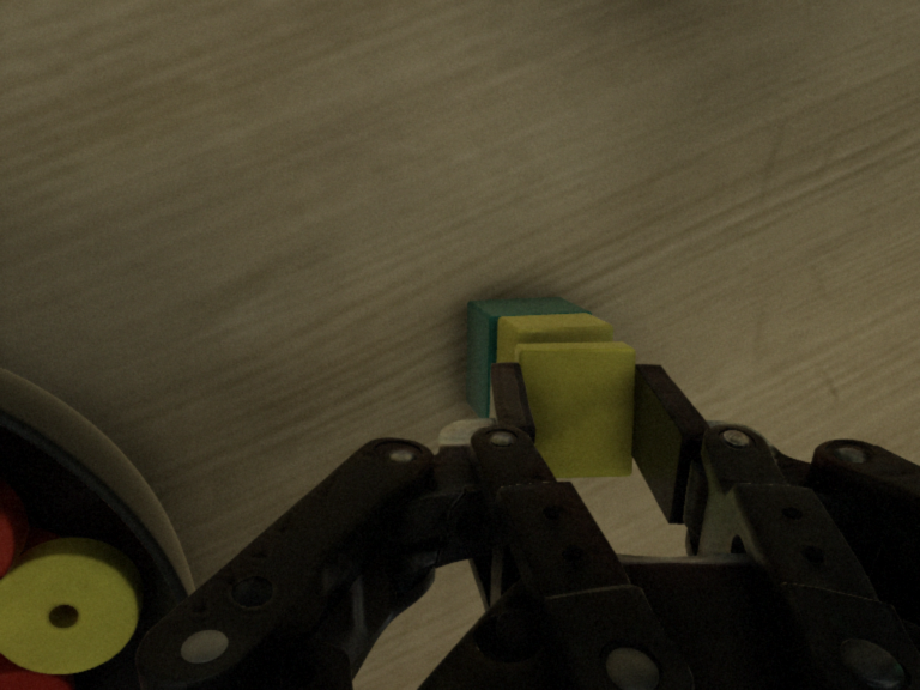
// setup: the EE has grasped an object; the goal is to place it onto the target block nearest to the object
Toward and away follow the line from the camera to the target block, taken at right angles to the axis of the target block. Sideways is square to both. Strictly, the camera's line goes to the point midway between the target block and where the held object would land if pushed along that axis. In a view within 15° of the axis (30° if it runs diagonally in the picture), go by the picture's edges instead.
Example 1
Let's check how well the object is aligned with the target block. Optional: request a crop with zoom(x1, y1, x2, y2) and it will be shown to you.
zoom(470, 300, 710, 540)
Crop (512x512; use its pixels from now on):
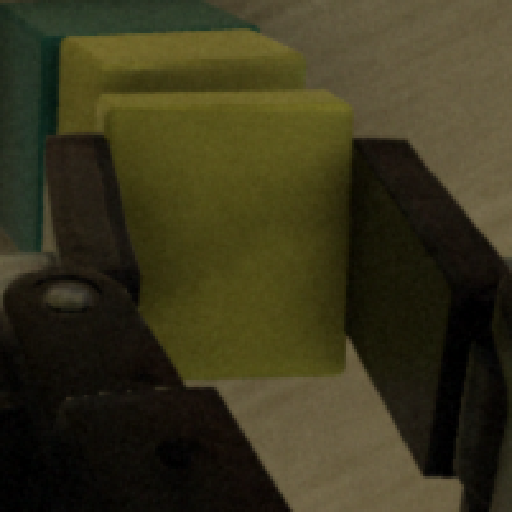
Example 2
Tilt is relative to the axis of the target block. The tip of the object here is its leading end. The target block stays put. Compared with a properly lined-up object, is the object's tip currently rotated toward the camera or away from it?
The tip is rotated 14° away from the camera.
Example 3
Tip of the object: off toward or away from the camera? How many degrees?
Away, 14°
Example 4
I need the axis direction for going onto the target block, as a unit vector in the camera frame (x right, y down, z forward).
[-0.26, -0.26, 0.93]
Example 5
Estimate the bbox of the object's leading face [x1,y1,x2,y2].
[95, 88, 329, 352]
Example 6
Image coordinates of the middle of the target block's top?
[200, 184]
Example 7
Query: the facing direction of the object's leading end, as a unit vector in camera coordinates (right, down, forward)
[-0.03, -0.16, 0.99]
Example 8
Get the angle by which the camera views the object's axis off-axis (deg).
18
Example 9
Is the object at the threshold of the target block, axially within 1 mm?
No
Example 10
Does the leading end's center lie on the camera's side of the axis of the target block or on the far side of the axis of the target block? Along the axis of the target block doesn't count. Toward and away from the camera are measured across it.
Camera's side
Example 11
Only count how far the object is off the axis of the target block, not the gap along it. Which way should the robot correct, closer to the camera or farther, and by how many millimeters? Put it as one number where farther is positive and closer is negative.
+1 mm
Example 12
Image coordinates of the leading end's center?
[210, 222]
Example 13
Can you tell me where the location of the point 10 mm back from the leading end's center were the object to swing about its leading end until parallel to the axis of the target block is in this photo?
[246, 251]
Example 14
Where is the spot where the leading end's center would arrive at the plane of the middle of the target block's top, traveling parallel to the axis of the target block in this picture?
[181, 198]
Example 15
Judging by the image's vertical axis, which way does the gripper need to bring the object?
Up
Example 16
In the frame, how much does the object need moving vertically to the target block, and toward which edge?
3 mm, toward the top edge
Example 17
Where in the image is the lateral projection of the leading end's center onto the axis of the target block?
[230, 207]
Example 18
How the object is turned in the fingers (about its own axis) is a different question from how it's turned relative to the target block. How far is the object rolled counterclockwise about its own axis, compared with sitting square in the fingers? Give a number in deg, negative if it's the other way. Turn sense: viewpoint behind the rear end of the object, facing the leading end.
1
